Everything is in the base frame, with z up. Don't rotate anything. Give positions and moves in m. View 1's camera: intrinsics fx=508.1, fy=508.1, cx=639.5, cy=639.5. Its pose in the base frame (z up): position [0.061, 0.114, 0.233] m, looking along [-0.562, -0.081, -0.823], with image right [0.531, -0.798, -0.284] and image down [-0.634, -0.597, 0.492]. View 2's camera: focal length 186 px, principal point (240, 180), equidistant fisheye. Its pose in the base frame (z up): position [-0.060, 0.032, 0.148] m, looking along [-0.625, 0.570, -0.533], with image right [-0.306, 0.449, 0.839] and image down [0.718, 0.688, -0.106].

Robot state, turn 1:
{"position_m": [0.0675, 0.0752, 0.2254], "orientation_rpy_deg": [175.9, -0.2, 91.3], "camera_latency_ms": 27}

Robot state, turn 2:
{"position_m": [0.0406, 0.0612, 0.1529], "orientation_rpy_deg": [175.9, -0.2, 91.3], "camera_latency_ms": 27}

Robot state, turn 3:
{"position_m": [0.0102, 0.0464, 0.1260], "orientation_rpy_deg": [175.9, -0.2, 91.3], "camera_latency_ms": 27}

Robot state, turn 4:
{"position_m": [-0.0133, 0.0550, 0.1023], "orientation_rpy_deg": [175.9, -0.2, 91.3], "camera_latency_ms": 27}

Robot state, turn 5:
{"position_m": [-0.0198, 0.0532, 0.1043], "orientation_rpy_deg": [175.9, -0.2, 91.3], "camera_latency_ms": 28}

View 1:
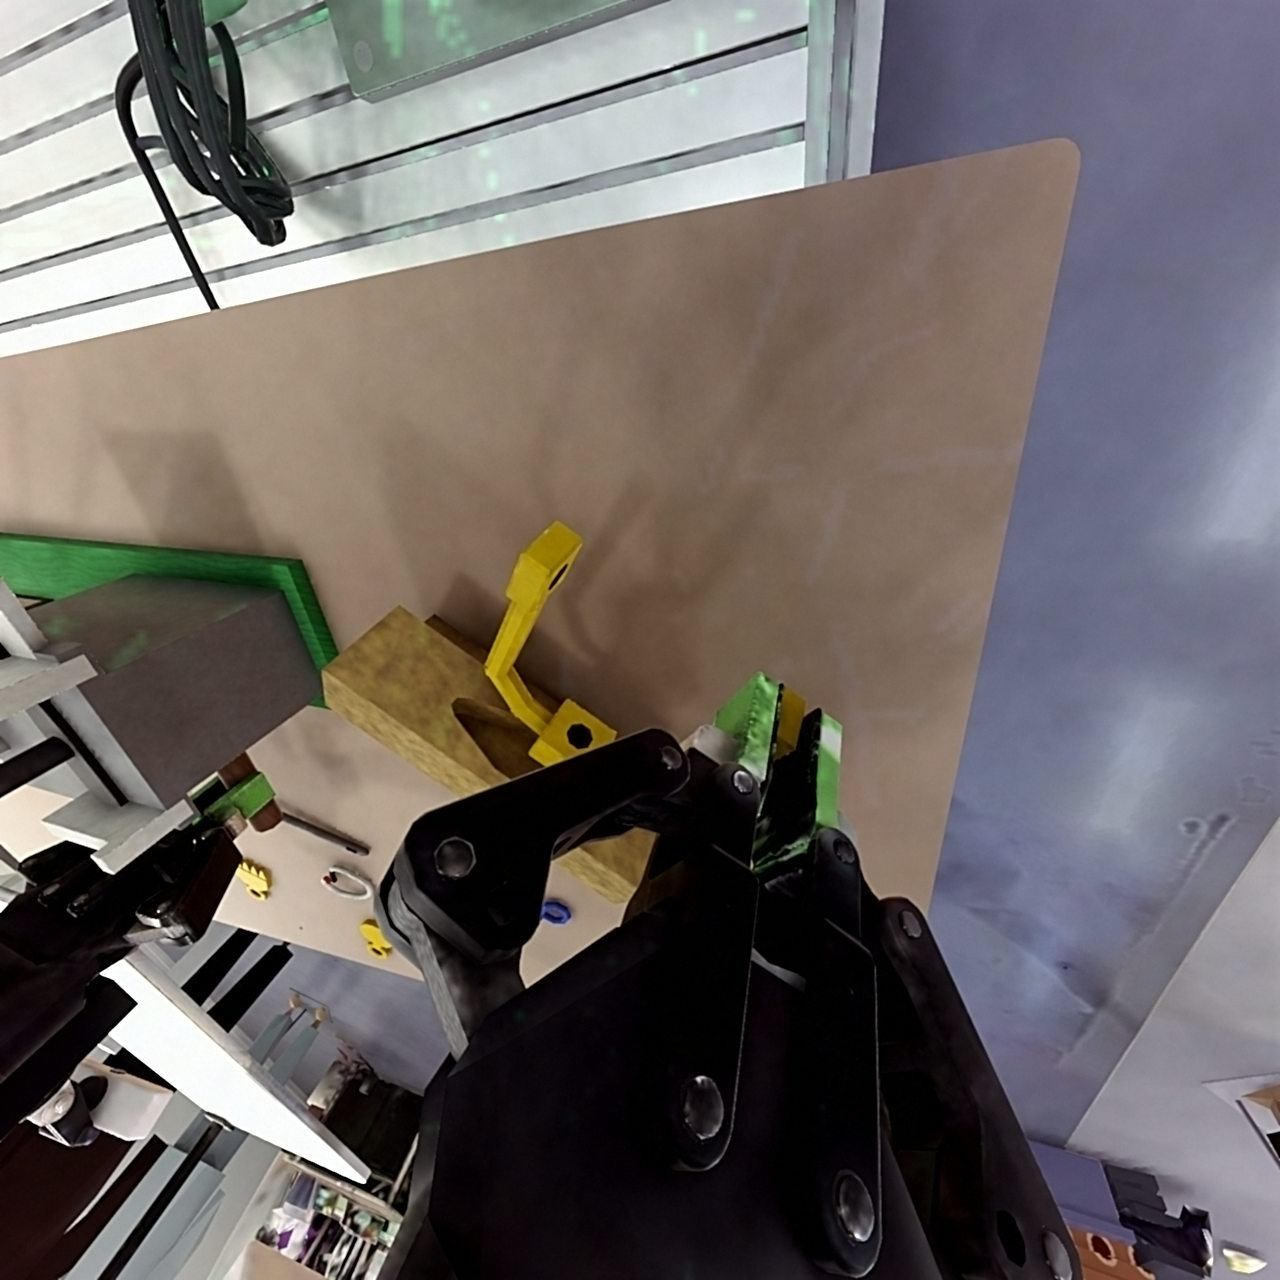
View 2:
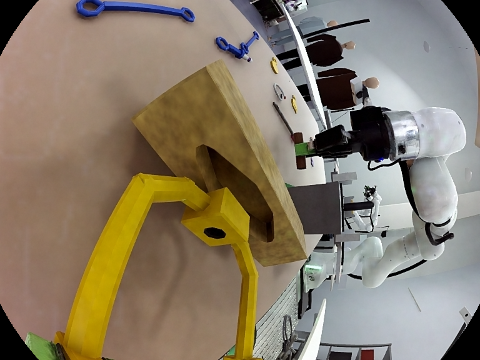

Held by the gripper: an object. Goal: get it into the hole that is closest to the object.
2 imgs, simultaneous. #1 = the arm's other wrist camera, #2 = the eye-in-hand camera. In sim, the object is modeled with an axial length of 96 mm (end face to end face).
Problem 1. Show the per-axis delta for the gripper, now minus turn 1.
[-0.0873, -0.0220, -0.1211]
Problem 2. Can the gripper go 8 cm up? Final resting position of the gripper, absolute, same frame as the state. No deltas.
[-0.0198, 0.0532, 0.1843]
